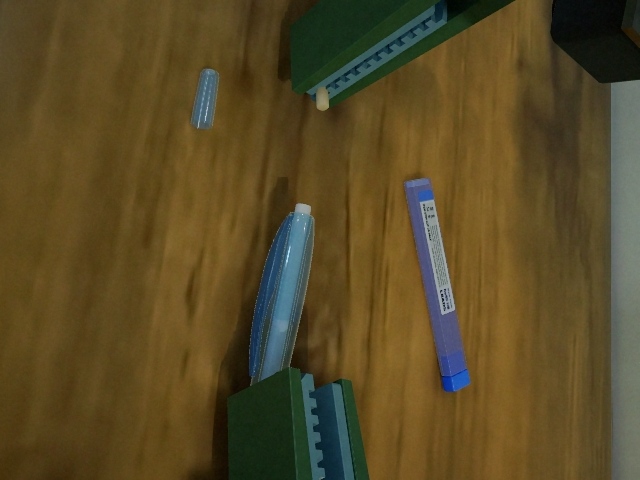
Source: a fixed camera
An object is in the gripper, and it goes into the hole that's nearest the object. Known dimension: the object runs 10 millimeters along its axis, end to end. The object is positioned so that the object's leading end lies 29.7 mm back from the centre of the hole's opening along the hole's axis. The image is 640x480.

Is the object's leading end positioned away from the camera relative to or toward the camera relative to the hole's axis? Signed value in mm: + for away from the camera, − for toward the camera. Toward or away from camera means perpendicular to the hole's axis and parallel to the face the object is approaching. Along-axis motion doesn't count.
1.2
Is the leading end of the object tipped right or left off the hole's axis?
right
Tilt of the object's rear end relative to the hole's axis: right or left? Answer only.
left
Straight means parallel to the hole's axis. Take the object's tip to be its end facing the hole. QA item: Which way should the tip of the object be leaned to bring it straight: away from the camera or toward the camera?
The tip should be leaned 15° away from the camera.
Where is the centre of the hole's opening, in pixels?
[303, 205]
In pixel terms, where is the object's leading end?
[322, 107]
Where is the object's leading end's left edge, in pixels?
[316, 107]
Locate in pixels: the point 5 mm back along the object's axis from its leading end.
[321, 93]
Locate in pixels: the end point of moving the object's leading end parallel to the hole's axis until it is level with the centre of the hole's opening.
[303, 206]
